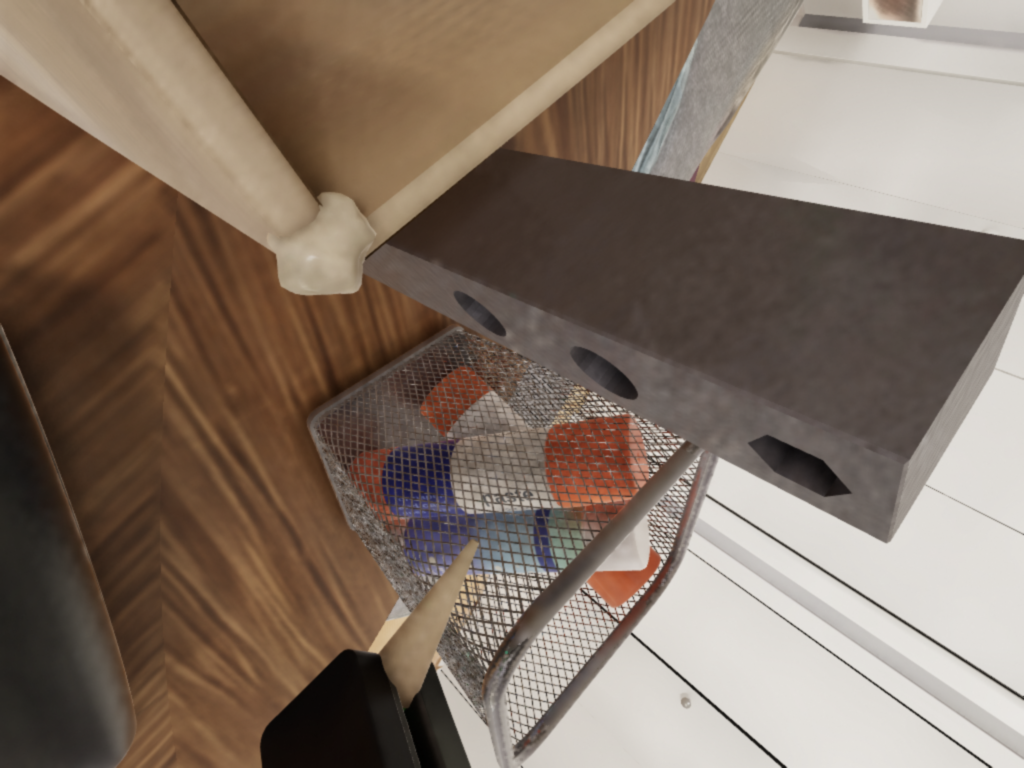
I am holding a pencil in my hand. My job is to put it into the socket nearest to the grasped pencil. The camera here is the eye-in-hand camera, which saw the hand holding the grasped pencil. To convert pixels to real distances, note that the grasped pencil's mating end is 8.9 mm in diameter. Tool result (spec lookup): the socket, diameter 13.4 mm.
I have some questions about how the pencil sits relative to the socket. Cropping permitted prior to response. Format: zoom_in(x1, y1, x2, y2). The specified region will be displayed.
zoom_in(360, 280, 830, 750)
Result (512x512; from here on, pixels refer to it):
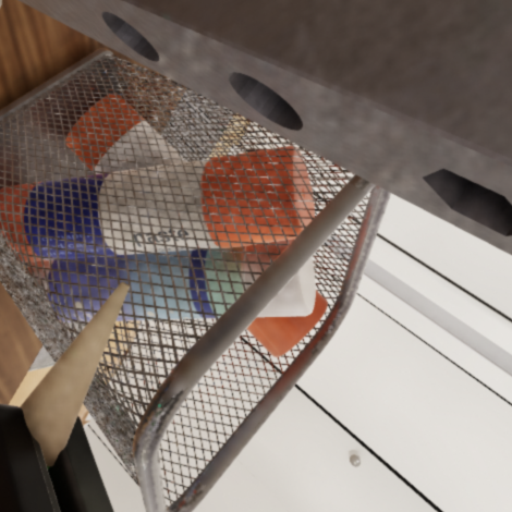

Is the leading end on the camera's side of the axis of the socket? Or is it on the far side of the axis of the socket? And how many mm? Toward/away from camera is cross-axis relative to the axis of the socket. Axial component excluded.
Far side, 1.6 mm

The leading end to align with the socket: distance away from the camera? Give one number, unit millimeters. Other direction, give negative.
-1.6

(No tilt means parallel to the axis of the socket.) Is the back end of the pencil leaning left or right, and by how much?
Right, 7.0°

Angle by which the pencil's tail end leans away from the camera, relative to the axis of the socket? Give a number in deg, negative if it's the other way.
4.6

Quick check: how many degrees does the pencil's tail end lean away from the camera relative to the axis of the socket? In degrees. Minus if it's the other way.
4.6
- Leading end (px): (125, 283)
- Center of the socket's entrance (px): (264, 101)
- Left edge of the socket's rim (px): (228, 74)
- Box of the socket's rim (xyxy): [228, 72, 302, 130]
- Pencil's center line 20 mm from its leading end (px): (51, 411)
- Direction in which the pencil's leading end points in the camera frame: [0.51, -0.85, 0.11]
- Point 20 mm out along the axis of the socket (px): (183, 208)
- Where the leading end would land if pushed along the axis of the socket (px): (263, 104)
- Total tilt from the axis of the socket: 8.4°
